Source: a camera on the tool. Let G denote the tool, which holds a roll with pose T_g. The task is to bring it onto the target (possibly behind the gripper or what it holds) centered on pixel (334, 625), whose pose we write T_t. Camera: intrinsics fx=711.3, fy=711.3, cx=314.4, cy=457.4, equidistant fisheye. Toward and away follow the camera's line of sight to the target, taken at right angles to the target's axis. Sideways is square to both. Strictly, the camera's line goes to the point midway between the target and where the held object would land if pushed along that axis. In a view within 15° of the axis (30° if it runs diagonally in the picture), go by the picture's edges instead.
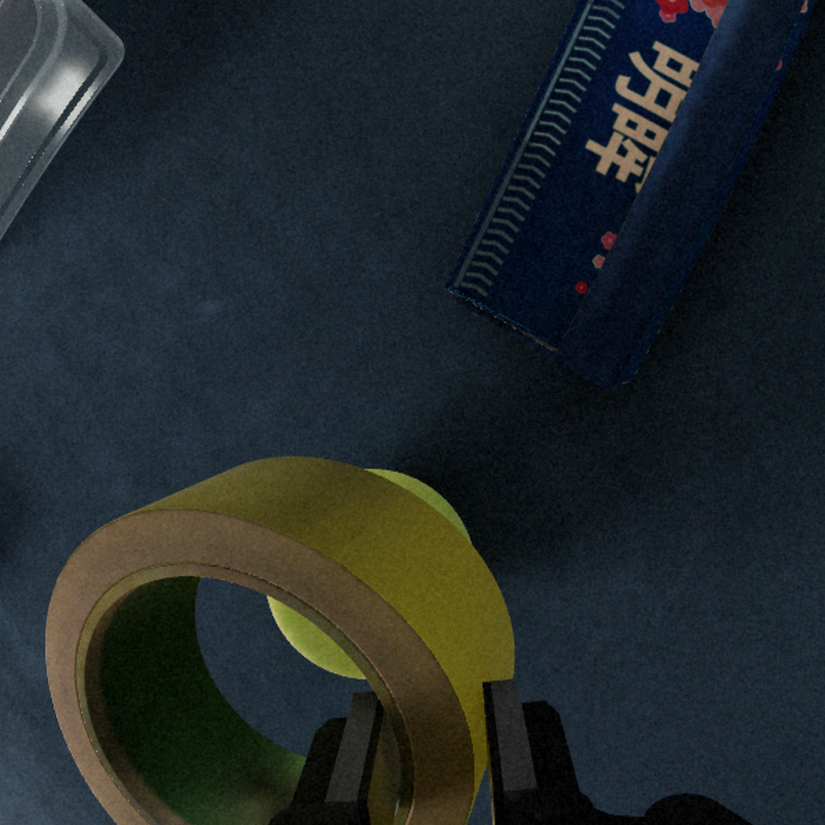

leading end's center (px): [317, 647]
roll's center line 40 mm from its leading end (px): [247, 723]
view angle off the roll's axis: 35°
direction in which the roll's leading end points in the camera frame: [0.39, -0.20, 0.90]
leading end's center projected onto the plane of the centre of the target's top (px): [327, 633]
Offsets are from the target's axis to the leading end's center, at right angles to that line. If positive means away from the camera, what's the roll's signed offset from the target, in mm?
+3 mm
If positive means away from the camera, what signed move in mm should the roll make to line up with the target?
-3 mm
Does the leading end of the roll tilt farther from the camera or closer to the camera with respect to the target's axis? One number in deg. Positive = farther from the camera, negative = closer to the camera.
5
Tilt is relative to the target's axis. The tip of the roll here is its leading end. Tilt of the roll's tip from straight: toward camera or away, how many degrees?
Away, 5°
